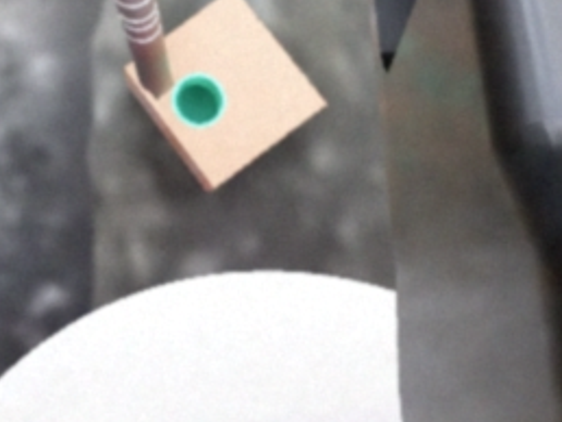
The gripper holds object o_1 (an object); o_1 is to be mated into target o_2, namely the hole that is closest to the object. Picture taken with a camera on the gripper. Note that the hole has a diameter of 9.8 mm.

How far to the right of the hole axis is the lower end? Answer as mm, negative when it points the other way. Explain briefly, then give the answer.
Lower end at (159, 94), hole at (198, 100)
Gap along the axis ≈ 18.6 mm
Pushed straight in, it lands at (159, 102)
Its miss has a component of 39.4 px left
Scale that way ≈ 4.74 px/mm
Offset = 39.4 / 4.74 = 8.3 mm
So: -8.3
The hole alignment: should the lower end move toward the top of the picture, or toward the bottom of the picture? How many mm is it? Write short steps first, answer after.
Lower end at (159, 94), hole at (198, 100)
Gap along the axis ≈ 18.6 mm
Pushed straight in, it lands at (159, 102)
Its miss has a component of 1.8 px toward the bottom of the picture
Scale that way ≈ 4.74 px/mm
Offset = 1.8 / 4.74 = 0.4 mm
So: 0.4 mm up
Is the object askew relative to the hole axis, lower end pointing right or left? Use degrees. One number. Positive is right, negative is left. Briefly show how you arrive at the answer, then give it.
Lower end at (159, 94)
50 mm back along its center line: (138, 12)
If it were straight, that would be at (160, 67)
The difference has a component of 20.4 px left
At about 6.38 px/mm, that's 20.4 / 6.38 = 3.2 mm
Its upper end leans asin(3.2 / 50) = 4° that way, so its lower end points right
So: 4
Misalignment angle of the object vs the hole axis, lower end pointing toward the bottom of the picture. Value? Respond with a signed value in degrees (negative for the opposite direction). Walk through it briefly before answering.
Lower end at (159, 94)
50 mm back along its center line: (138, 12)
If it were straight, that would be at (160, 67)
The difference has a component of 56.1 px toward the top of the picture
At about 6.31 px/mm, that's 56.1 / 6.31 = 8.9 mm
Its upper end leans asin(8.9 / 50) = 10° that way, so its lower end points toward the bottom of the picture
So: 10
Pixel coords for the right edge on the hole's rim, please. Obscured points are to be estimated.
(222, 99)
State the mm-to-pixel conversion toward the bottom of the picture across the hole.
4.8
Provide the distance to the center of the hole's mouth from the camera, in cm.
25.3 cm
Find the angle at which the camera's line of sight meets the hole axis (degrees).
5
